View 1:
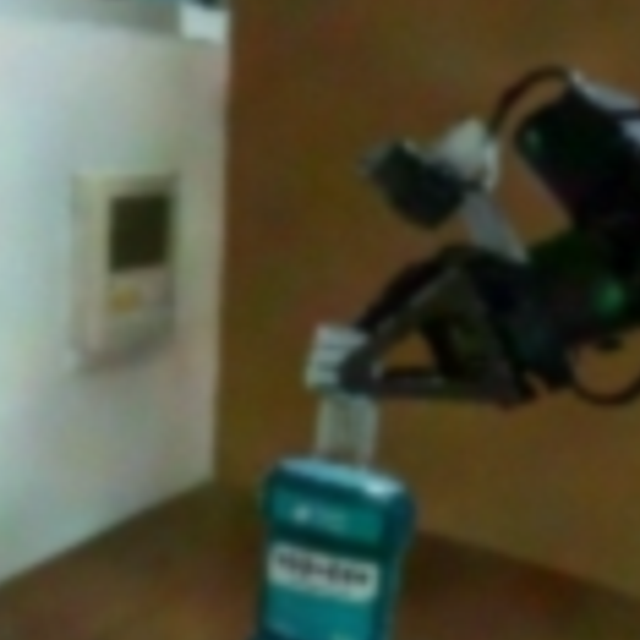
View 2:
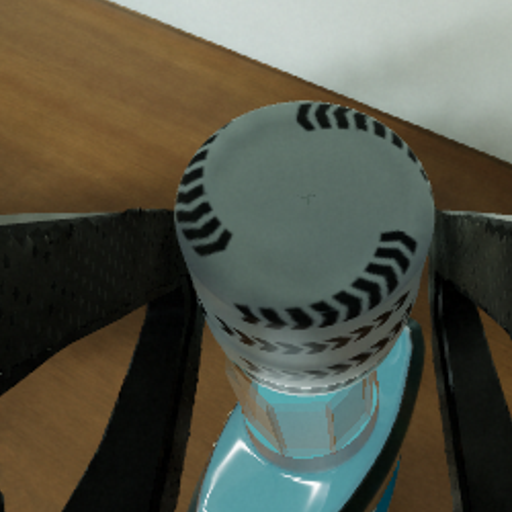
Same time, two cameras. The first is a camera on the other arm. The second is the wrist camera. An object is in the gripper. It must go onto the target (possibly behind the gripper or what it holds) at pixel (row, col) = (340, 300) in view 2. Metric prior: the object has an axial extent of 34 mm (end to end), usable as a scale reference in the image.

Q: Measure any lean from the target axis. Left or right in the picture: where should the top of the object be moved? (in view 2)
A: Left
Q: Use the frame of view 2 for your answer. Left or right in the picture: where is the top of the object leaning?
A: Right
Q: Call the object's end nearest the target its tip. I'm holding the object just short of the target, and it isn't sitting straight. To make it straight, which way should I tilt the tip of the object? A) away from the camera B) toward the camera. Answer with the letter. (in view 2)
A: B
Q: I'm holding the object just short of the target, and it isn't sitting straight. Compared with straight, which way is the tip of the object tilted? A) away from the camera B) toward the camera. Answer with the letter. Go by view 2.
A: A
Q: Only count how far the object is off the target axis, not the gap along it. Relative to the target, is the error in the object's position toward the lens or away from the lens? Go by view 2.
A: Away from the lens
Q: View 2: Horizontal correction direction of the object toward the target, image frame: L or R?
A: L
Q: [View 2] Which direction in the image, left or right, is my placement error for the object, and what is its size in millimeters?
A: Right, 2 mm
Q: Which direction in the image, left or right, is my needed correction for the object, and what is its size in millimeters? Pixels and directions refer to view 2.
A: Left, 2 mm
